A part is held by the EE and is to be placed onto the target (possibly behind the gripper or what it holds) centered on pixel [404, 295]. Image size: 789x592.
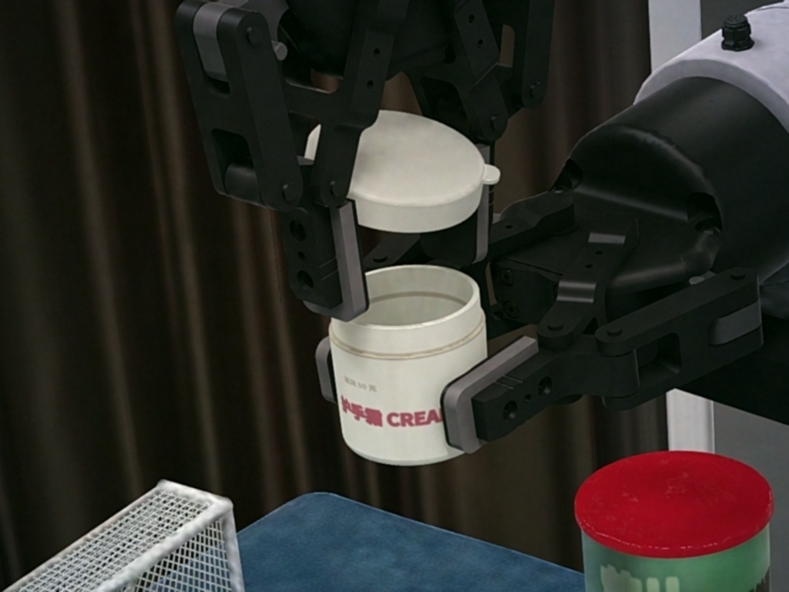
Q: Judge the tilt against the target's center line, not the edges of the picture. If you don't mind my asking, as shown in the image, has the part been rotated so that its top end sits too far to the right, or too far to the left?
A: Its top end sits 13° too far to the right.
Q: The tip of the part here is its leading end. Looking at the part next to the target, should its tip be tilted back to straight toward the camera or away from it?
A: Its tip should be tilted back toward the camera.
